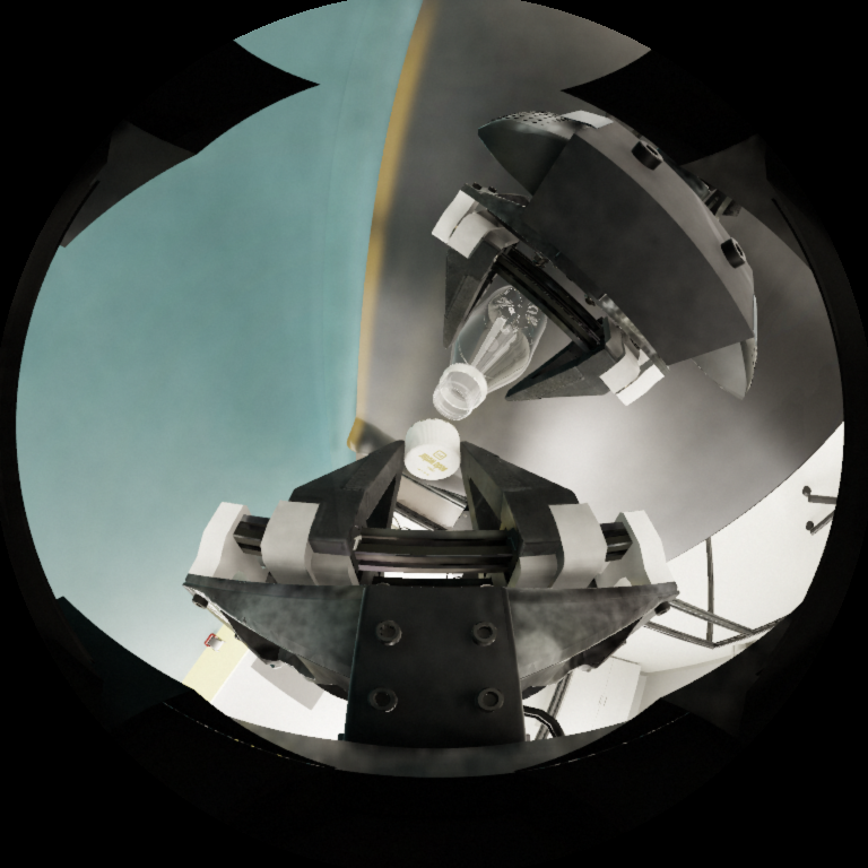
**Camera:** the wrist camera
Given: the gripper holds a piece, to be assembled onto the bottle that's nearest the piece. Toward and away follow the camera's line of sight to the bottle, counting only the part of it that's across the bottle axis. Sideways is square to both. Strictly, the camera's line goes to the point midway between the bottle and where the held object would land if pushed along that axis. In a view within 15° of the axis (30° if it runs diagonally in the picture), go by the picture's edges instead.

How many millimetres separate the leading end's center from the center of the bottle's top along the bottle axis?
24.8 mm
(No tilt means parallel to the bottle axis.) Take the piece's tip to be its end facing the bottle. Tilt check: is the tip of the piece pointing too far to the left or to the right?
left
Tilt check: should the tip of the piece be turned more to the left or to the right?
right
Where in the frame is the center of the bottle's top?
[450, 403]
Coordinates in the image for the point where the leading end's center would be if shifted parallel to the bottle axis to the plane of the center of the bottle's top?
[450, 413]
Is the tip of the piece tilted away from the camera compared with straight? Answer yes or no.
yes
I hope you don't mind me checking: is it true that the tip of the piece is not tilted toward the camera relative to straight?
Yes
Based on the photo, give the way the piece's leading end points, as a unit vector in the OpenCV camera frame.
[0.00, -0.68, 0.73]
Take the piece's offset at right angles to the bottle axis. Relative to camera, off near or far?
Far
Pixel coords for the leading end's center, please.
[432, 439]
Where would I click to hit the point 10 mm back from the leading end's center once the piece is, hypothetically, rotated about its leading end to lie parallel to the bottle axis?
[424, 450]
